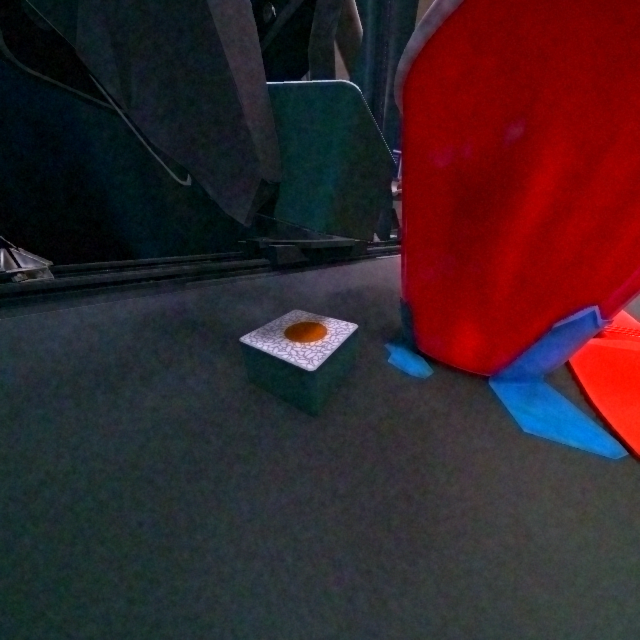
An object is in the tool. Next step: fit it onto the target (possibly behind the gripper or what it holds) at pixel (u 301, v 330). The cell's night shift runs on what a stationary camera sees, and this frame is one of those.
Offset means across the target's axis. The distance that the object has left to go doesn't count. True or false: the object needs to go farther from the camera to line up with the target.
True

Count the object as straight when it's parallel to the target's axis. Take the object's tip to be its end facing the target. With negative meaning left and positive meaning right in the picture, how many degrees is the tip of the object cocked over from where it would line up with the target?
-15°

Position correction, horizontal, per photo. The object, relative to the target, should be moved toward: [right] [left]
Left

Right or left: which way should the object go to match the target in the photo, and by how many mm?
Left, 2.0 mm

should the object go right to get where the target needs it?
no

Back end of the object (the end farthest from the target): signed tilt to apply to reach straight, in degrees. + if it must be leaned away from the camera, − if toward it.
5°

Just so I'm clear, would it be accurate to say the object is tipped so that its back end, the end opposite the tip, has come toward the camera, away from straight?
Yes
